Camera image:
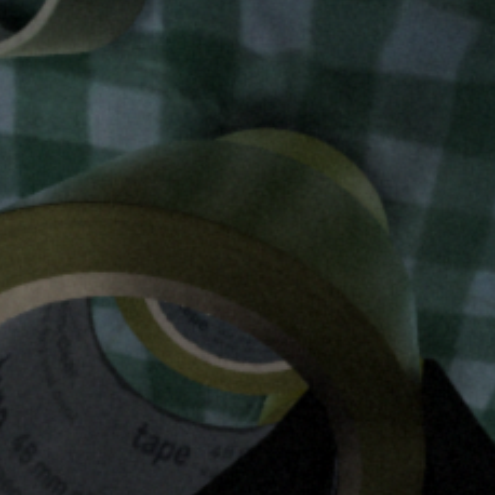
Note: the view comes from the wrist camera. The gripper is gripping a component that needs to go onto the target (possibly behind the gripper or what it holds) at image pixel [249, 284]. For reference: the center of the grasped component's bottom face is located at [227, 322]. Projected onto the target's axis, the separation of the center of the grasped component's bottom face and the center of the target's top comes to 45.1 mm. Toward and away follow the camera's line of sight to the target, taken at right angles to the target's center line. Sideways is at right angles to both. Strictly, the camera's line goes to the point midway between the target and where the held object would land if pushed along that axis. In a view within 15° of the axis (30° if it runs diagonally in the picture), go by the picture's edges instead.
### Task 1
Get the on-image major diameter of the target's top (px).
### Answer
284

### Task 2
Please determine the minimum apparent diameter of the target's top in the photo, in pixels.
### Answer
239

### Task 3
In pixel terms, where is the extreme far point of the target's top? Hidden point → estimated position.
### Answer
[191, 381]

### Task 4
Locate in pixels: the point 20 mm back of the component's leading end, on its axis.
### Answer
[196, 374]

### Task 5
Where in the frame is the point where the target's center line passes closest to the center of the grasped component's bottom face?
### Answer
[199, 367]

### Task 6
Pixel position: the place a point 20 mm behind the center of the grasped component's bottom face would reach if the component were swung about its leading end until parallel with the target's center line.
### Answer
[196, 374]

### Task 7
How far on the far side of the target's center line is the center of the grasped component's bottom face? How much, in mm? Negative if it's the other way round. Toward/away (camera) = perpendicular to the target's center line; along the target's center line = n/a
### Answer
-18.7

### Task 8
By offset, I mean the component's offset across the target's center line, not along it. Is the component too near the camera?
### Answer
Yes
